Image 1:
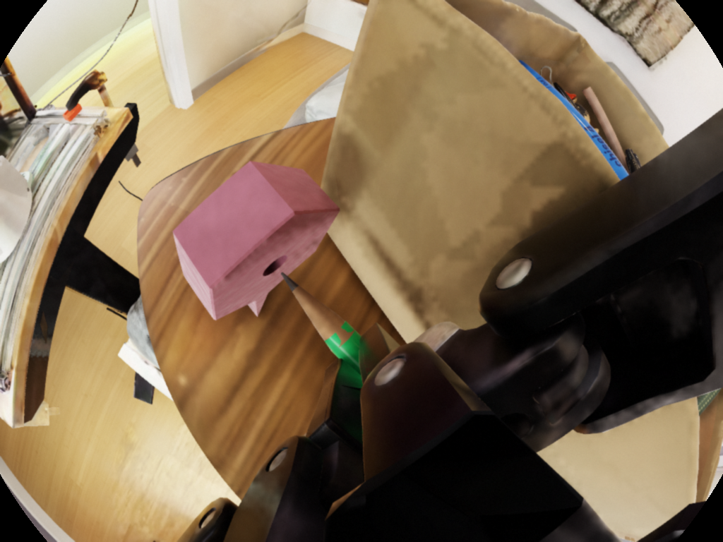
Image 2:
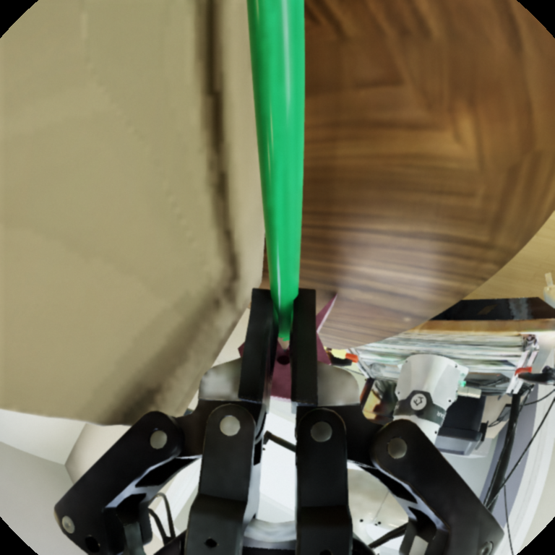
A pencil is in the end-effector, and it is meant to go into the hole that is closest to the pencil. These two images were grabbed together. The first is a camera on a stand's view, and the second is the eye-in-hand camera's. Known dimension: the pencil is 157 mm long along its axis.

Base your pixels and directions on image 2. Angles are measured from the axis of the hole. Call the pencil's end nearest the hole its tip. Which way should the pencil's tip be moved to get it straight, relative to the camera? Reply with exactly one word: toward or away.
away

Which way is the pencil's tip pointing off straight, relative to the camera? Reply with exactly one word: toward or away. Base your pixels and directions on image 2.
toward

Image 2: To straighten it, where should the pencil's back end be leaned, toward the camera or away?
It should be leaned toward the camera.

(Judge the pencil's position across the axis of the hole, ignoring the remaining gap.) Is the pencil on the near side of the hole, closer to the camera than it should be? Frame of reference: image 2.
No

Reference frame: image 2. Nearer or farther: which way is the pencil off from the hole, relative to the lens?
Farther
